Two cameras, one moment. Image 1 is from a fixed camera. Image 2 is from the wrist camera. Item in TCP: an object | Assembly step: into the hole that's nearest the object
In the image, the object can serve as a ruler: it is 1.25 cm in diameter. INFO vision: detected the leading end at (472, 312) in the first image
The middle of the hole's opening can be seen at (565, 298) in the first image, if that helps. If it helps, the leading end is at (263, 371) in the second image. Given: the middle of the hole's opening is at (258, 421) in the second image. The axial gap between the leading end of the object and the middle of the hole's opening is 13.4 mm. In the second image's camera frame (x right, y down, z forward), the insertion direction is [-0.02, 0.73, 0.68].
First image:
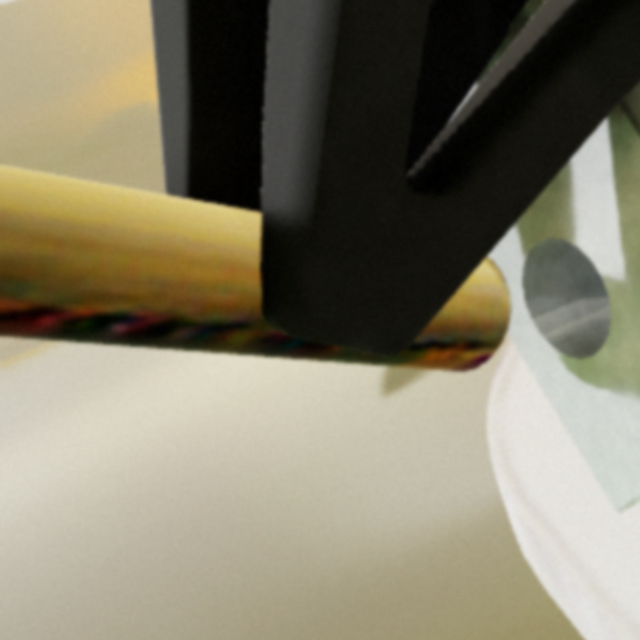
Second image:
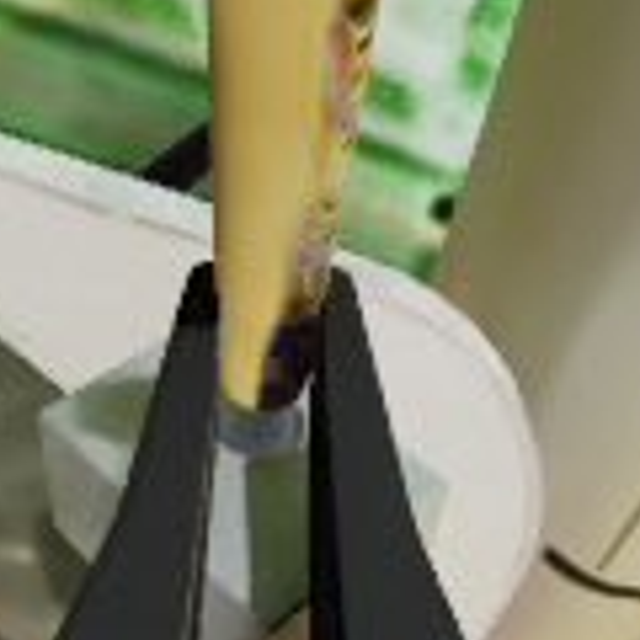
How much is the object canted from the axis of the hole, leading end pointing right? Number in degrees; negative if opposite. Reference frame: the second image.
0

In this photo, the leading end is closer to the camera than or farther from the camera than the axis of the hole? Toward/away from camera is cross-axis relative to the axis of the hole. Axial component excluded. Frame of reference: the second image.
closer

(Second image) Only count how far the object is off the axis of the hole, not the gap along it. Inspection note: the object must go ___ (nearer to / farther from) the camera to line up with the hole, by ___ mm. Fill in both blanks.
Farther from, 2.7 mm

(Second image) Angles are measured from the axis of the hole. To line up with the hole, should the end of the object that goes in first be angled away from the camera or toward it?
toward

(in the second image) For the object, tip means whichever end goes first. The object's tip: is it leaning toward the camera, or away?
away

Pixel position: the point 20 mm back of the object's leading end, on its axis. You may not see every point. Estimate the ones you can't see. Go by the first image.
(317, 292)

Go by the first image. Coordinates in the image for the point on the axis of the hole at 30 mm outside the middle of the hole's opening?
(342, 391)

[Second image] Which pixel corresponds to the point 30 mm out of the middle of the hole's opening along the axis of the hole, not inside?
(269, 266)

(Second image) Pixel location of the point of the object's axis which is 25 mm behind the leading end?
(269, 296)

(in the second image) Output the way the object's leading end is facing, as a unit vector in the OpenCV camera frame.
[0.02, 0.39, 0.92]

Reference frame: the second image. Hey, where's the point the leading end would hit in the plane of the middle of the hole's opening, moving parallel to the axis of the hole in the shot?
(258, 435)

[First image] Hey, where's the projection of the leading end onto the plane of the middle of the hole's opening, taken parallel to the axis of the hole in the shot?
(563, 276)
